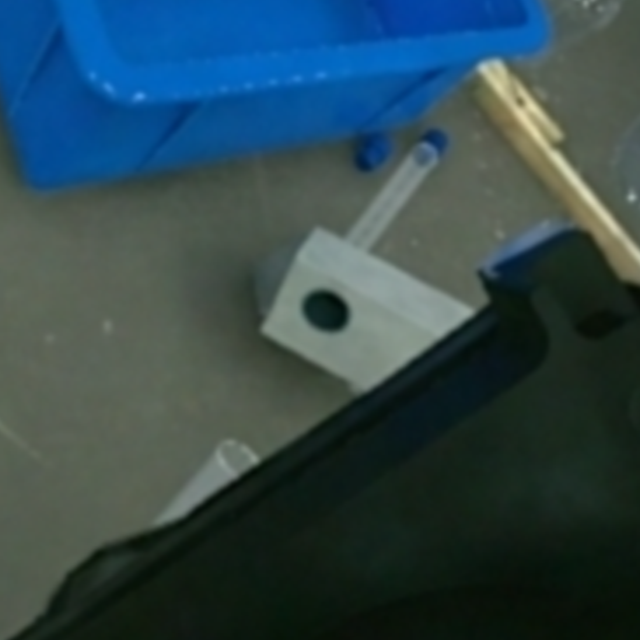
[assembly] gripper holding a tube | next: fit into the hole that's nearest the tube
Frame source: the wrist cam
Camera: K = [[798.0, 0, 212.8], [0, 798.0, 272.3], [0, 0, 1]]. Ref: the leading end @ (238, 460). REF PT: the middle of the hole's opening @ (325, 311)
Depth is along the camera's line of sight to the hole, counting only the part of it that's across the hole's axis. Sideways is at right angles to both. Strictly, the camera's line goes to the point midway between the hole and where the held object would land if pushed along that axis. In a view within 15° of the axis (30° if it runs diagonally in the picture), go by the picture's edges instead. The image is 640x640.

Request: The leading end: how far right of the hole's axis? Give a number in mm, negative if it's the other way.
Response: 0.5

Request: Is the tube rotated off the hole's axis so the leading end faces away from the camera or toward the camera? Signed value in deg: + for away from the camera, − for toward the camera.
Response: -7
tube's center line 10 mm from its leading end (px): (217, 485)
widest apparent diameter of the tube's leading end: 48 px
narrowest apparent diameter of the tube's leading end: 28 px
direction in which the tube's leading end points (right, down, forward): [0.55, -0.47, 0.69]
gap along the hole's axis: 78.2 mm
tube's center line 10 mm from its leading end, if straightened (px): (223, 485)
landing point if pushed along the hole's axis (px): (327, 310)
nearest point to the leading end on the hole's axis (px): (236, 460)
